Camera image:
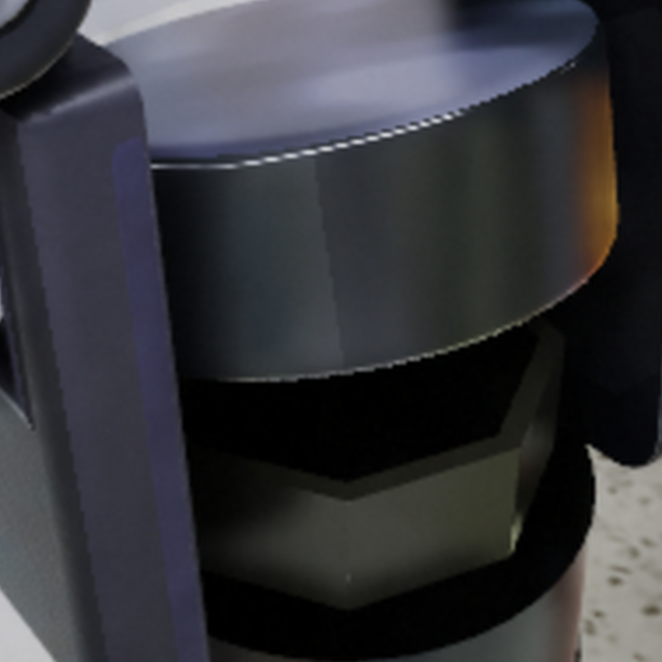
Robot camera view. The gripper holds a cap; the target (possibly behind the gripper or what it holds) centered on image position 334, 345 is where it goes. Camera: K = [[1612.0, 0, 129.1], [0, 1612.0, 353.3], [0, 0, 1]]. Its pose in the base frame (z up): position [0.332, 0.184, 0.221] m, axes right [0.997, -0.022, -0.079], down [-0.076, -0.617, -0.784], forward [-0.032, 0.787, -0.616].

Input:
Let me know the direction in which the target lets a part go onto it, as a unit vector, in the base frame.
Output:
[0.00, 0.00, -1.00]
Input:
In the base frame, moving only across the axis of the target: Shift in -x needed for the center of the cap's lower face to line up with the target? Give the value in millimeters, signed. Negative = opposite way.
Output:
-0.5
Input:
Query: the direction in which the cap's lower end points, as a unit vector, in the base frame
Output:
[0.10, -0.24, -0.96]
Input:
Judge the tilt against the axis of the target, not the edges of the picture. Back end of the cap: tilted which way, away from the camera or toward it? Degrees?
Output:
Away from the camera, 13°
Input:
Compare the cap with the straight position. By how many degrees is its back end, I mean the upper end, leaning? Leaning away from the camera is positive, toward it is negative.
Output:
+13°
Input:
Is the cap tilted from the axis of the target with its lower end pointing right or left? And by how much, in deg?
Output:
Right, 7°
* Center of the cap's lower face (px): (327, 260)
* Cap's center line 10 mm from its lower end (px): (303, 94)
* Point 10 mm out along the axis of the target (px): (334, 207)
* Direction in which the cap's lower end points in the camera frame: [0.18, 0.90, 0.40]
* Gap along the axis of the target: 6.5 mm
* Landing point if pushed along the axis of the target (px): (327, 348)
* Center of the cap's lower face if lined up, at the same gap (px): (334, 257)
